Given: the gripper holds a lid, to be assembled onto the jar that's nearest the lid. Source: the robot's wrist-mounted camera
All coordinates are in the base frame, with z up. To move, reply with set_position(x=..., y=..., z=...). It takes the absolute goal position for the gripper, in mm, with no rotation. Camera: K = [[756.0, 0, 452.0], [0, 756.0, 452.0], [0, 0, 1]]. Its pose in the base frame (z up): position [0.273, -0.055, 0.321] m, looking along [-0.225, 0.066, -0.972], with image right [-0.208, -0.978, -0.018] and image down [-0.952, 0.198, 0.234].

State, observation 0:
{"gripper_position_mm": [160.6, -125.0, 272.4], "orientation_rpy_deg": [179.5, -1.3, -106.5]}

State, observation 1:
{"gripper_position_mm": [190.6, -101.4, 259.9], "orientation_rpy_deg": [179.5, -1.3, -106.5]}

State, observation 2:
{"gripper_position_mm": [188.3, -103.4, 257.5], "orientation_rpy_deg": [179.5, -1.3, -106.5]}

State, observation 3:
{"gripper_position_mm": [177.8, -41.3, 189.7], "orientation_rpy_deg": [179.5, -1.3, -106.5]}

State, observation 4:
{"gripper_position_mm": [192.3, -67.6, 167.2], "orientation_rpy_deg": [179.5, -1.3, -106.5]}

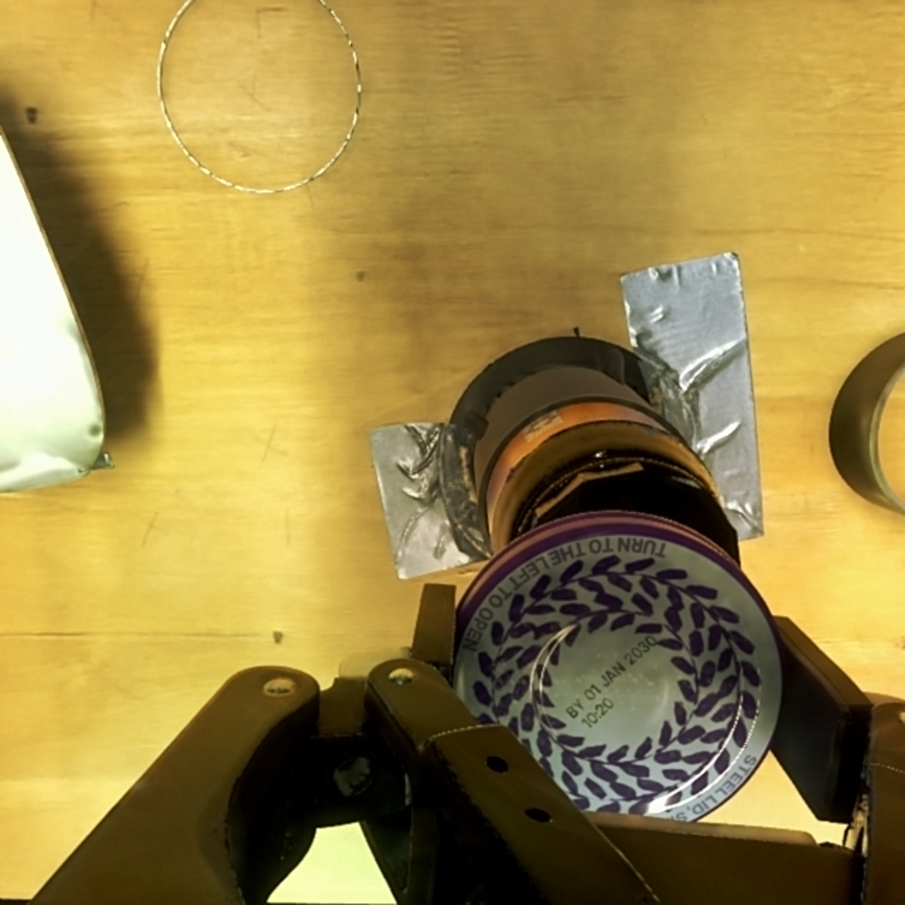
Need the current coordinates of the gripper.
[192.3, -67.6, 167.2]

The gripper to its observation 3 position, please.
set_position(x=177.8, y=-41.3, z=189.7)

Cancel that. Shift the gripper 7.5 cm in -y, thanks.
set_position(x=192.3, y=-142.6, z=167.2)

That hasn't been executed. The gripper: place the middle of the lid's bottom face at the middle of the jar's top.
set_position(x=188.1, y=-81.9, z=118.2)
